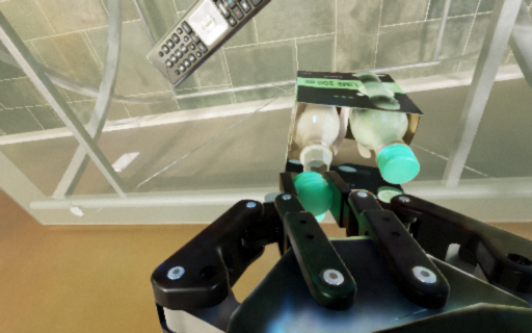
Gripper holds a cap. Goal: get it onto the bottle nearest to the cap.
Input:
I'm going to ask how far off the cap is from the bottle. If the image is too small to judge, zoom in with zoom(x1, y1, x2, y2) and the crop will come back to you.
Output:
zoom(250, 110, 370, 230)
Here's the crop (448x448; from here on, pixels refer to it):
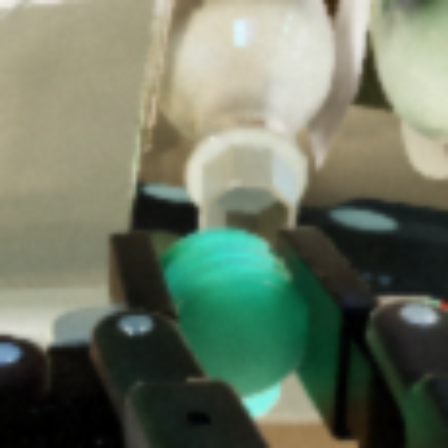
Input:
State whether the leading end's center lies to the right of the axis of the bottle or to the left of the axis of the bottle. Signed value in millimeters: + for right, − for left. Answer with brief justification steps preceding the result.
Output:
Leading end at (215, 291), bottle at (246, 219)
Gap along the axis ≈ 28.1 mm
Pushed straight on, it lands at (216, 198)
Its miss has a component of 30.1 px left
Scale that way ≈ 4.92 px/mm
Offset = 30.1 / 4.92 = 6.1 mm
=> -6.1
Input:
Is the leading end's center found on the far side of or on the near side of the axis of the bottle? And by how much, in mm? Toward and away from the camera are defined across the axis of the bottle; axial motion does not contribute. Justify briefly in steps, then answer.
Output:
Leading end at (215, 291), bottle at (246, 219)
Gap along the axis ≈ 28.1 mm
Pushed straight on, it lands at (216, 198)
Its miss has a component of 21.7 px to the near side
Scale that way ≈ 3.84 px/mm
Offset = 21.7 / 3.84 = 5.7 mm
=> 5.7 mm to the near side
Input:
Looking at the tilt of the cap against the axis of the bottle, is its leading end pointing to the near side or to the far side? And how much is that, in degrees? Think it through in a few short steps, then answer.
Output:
Leading end at (215, 291)
10 mm back along its center line: (226, 319)
If it were straight, that would be at (215, 330)
The difference has a component of 9.7 px to the near side
At about 4.18 px/mm, that's 9.7 / 4.18 = 2.3 mm
Its tail end leans asin(2.3 / 10) = 13° that way, so its leading end points to the far side
=> 13° to the far side
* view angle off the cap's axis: 30°
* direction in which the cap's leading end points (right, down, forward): [-0.02, -0.39, 0.92]
